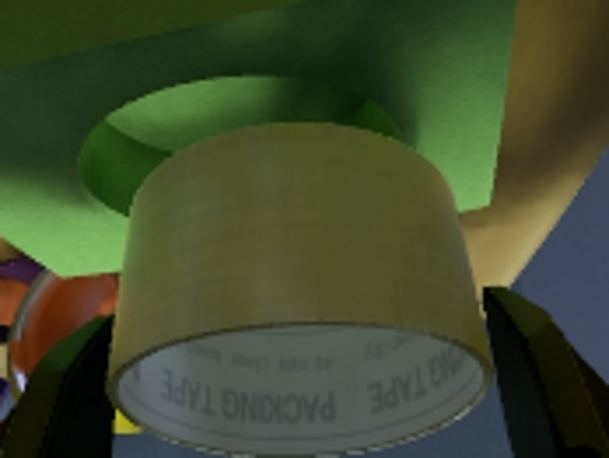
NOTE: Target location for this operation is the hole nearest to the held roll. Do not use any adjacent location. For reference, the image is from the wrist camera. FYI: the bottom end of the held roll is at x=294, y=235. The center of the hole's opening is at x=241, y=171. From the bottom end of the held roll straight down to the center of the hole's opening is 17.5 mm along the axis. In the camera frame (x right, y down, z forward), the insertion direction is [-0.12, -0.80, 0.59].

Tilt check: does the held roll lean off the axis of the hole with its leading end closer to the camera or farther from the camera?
farther
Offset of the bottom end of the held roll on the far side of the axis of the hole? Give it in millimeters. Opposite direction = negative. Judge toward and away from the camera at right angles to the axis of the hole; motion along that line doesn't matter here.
+3.3
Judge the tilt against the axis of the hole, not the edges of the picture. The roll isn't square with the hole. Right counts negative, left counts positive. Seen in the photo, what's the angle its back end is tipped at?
4°
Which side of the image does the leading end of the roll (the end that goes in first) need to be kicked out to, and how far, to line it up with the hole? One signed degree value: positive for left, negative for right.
4°
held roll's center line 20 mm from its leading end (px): x=297, y=306
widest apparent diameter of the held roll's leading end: 326 px
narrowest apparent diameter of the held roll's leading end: 191 px
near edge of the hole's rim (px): x=226, y=77
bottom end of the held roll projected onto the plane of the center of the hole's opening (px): x=286, y=172
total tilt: 14°
